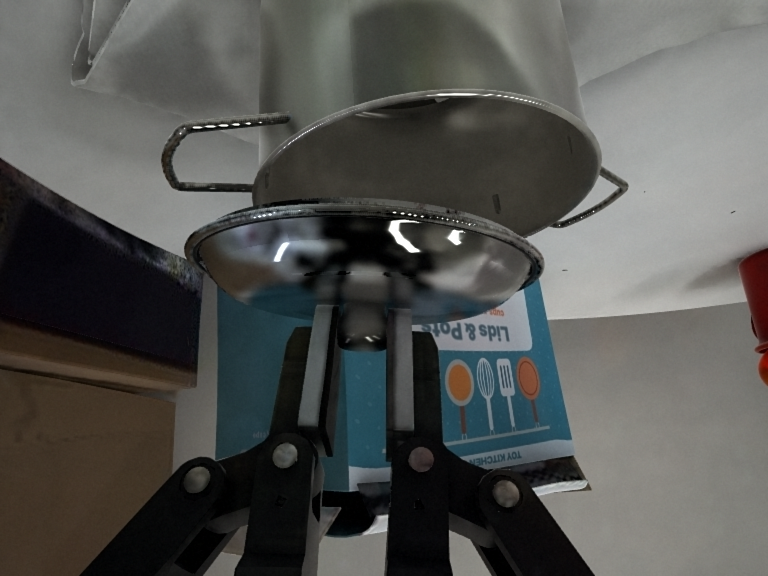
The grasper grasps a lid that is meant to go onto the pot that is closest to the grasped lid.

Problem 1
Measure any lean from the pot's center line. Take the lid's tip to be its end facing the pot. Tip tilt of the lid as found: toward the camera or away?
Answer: As found, the tip is tilted 4° toward the camera.
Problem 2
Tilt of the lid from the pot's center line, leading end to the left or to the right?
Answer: Right
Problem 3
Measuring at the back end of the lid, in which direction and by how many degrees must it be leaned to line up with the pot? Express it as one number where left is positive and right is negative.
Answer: -6°
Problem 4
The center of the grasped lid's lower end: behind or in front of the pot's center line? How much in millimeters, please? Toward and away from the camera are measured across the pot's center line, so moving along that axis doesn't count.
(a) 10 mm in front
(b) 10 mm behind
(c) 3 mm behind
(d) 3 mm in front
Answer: b
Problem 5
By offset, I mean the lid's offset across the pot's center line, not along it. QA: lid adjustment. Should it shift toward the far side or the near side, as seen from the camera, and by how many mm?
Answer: Near side, 10 mm
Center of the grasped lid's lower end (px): (366, 261)
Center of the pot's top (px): (423, 207)
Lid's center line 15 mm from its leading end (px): (364, 312)
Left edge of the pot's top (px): (258, 221)
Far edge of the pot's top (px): (420, 265)
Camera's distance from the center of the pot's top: 13.9 cm
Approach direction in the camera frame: [-0.07, -0.95, 0.31]
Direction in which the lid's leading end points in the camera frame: [0.03, -0.97, 0.23]
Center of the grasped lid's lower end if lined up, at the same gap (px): (427, 243)
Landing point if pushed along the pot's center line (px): (364, 227)
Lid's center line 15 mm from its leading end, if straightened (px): (369, 311)
